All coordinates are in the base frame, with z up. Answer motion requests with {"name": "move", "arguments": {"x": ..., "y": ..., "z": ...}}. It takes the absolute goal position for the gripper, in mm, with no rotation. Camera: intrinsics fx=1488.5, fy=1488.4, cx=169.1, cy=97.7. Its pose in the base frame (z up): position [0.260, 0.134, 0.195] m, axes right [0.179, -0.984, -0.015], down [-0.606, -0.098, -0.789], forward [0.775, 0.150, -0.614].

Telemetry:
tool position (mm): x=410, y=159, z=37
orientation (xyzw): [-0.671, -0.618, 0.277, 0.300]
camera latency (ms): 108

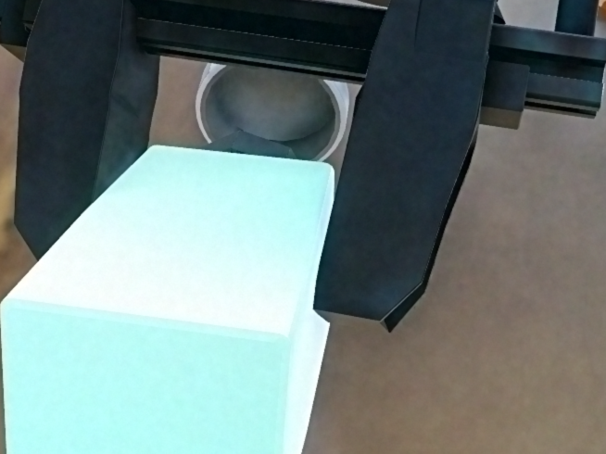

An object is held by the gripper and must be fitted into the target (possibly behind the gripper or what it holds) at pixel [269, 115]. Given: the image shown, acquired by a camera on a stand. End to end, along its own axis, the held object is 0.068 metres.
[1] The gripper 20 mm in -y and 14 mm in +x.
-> {"name": "move", "arguments": {"x": 424, "y": 139, "z": 37}}

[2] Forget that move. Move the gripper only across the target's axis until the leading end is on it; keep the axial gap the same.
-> {"name": "move", "arguments": {"x": 410, "y": 159, "z": 33}}
